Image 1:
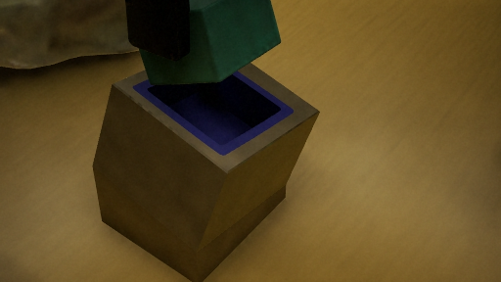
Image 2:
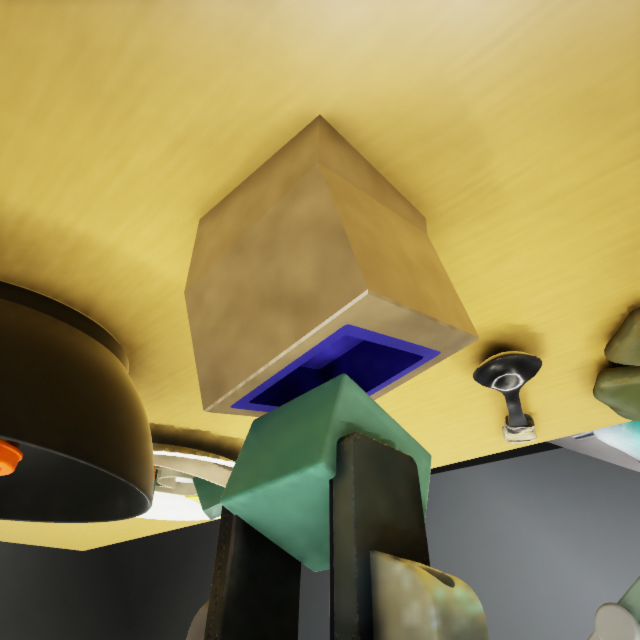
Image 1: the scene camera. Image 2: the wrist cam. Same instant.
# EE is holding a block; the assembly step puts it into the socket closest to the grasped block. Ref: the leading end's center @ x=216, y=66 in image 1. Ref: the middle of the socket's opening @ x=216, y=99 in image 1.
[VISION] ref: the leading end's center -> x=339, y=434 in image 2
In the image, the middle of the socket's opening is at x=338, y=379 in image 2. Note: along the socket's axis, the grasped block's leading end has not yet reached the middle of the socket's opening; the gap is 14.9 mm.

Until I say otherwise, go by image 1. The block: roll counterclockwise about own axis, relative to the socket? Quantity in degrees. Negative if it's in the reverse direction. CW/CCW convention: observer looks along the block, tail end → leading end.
0
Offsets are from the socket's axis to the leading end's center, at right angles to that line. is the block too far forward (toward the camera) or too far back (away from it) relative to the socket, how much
too far forward, 1.9 mm
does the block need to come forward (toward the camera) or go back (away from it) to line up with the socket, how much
back, 1.9 mm
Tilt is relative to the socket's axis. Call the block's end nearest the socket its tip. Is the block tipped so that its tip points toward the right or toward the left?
Its tip points toward the right.
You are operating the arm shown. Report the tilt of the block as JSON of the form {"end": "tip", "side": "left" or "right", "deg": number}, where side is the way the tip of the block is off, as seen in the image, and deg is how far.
{"end": "tip", "side": "right", "deg": 34}
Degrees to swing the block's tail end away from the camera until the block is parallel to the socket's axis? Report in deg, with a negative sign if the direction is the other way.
-12
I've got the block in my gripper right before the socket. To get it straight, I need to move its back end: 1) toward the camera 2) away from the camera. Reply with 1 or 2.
1
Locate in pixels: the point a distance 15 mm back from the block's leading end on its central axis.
x=204, y=25
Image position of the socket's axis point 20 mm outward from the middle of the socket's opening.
x=232, y=55
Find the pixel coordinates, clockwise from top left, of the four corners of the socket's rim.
x=145, y=89, x=211, y=58, x=282, y=109, x=221, y=147
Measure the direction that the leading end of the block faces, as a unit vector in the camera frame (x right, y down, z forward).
[0.25, 0.88, 0.39]
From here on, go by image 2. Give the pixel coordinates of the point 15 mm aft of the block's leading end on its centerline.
x=326, y=482
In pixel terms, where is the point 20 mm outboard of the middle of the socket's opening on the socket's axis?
x=360, y=447
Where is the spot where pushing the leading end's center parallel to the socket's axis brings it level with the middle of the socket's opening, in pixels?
x=324, y=384
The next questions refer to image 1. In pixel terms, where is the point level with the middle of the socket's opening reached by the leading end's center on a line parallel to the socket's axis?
x=205, y=99
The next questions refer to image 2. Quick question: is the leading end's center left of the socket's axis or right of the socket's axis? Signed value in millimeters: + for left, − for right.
+4.3
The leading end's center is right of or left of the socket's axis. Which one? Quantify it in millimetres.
4.3 mm left
